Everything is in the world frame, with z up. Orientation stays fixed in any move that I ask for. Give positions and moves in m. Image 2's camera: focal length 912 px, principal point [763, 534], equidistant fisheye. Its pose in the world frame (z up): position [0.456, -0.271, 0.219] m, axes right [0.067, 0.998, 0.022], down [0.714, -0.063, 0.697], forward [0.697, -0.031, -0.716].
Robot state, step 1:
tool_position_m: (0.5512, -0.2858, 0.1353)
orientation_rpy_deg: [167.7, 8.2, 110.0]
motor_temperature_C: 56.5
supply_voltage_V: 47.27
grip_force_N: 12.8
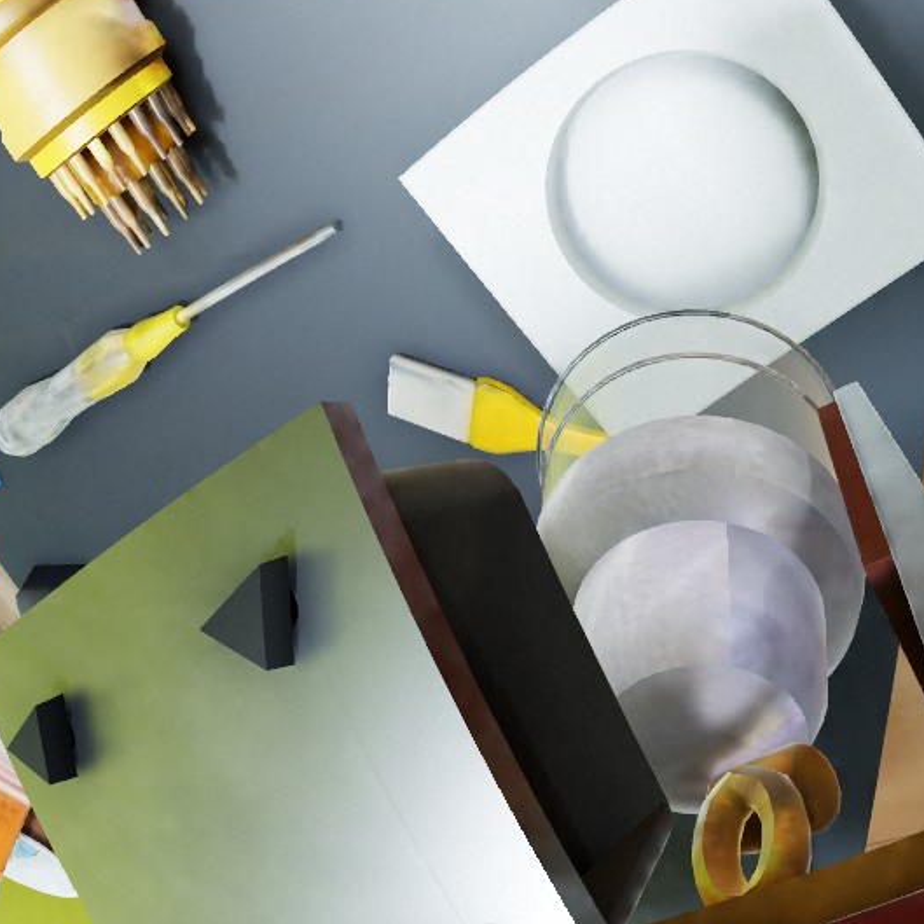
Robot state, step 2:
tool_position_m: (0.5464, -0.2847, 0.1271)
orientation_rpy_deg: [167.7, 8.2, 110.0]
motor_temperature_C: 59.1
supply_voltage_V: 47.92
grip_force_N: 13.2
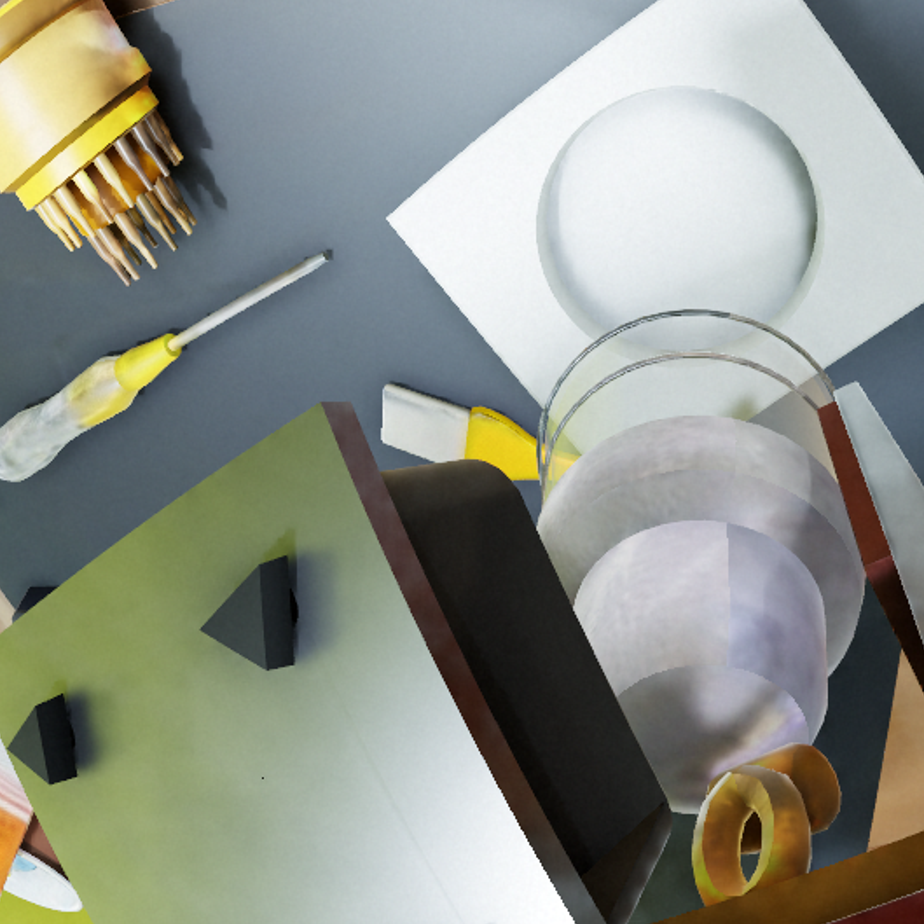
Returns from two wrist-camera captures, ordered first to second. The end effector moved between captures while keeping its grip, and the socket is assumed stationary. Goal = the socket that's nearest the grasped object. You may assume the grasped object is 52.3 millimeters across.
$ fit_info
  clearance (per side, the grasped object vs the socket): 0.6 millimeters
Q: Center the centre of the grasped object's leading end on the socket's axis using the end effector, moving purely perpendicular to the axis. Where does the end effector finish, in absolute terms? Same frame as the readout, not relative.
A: (0.5136, -0.2843, 0.1169)
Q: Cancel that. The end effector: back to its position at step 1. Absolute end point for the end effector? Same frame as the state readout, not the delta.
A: (0.5512, -0.2858, 0.1353)
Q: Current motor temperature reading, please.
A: 59.1 C
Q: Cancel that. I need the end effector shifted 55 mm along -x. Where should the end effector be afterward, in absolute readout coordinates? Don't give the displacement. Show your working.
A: Now at (0.5464, -0.2847, 0.1271)
Move by (-0.0550, 0.0000, 0.0000)
x: 0.5464 - 0.0550 = 0.4914
y: -0.2847 + 0.0000 = -0.2847
z: 0.1271 + 0.0000 = 0.1271
Final answer: (0.4914, -0.2847, 0.1271)
